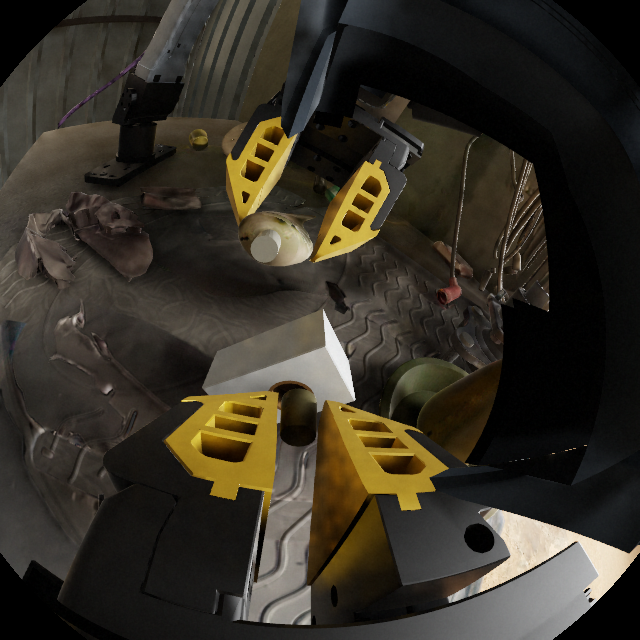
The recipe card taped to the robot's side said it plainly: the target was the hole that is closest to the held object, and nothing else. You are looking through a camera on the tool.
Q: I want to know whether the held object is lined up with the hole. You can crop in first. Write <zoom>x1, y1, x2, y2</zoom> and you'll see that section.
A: <zoom>210, 320, 340, 450</zoom>
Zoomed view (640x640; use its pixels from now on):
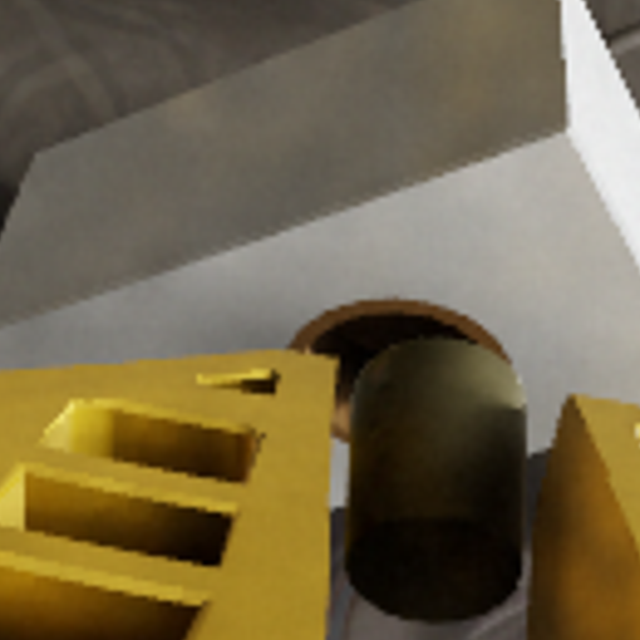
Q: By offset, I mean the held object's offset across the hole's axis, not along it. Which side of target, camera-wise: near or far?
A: Near.
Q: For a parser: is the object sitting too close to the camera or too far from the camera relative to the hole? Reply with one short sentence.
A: It is too close to the camera.
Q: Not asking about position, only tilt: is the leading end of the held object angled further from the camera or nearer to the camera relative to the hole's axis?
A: further
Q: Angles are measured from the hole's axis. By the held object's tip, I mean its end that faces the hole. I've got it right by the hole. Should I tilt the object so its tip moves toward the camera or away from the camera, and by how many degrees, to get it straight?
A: Tip toward the camera, 5°
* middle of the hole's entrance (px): [397, 381]
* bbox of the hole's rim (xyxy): [301, 312, 494, 442]
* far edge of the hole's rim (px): [395, 443]
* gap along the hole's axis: 5.4 mm
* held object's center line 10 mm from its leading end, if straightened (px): [436, 499]
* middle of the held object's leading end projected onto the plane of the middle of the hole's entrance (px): [440, 351]
